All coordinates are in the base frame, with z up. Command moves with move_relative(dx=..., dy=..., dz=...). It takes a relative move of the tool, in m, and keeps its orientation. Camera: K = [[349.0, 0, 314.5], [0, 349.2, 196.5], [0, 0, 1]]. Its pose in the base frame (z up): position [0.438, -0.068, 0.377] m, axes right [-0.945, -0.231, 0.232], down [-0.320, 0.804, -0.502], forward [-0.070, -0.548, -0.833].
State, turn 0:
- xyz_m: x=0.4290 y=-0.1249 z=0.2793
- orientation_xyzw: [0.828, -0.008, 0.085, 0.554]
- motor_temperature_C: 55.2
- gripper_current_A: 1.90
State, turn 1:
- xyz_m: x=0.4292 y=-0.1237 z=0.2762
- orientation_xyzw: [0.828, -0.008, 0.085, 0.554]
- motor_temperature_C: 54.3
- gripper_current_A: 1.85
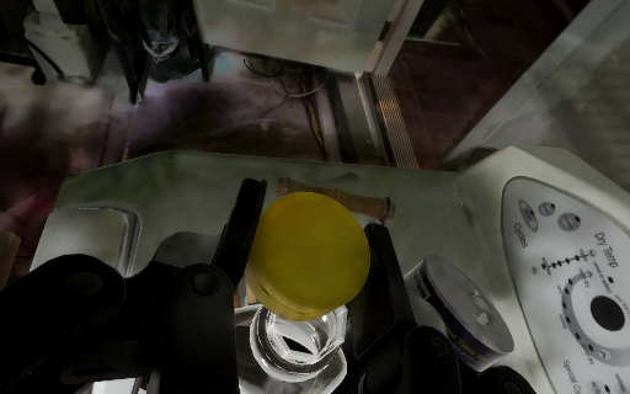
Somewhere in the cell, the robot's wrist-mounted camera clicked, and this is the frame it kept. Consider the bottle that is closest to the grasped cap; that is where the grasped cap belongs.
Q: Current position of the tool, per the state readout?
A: x=0.4292 y=-0.1237 z=0.2762

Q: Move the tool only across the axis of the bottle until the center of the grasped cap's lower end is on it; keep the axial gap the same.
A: move_relative(dx=-0.0116, dy=0.0078, dz=0.0000)

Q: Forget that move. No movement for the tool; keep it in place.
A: move_relative(dx=0.0000, dy=0.0000, dz=0.0000)

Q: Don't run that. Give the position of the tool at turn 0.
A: x=0.4290 y=-0.1249 z=0.2793
